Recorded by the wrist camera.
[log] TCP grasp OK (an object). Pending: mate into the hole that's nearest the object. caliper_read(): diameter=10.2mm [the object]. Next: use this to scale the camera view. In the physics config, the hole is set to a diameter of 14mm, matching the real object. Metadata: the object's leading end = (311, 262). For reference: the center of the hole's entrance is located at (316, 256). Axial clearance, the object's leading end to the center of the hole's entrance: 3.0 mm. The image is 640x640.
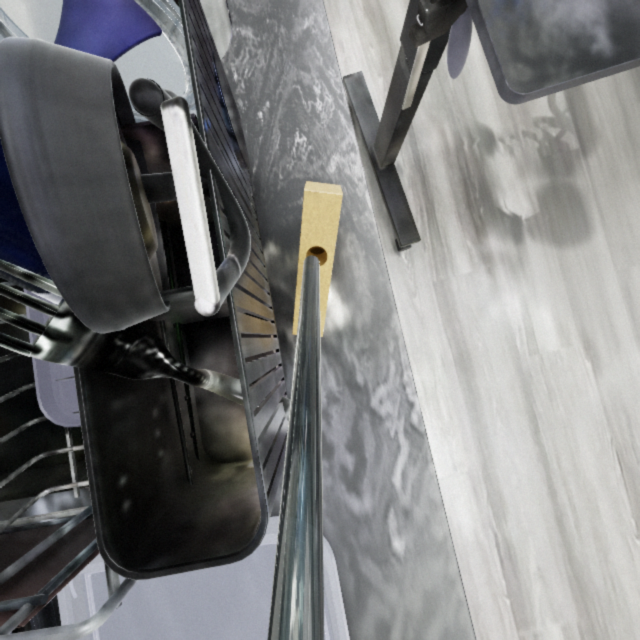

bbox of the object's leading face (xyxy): [303, 255, 319, 270]
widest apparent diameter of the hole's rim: 22 px
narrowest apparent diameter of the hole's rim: 20 px
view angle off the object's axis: 22°
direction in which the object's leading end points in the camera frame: [-0.01, -0.53, 0.85]
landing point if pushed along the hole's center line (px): (311, 261)
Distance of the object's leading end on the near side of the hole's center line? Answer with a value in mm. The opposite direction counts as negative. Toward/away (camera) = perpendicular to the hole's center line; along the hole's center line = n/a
-3.4
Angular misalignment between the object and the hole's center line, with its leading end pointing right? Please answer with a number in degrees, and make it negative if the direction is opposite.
-1
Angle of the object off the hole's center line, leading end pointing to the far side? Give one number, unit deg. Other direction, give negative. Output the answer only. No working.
-1
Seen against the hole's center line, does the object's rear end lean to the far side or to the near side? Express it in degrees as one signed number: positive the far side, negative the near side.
1
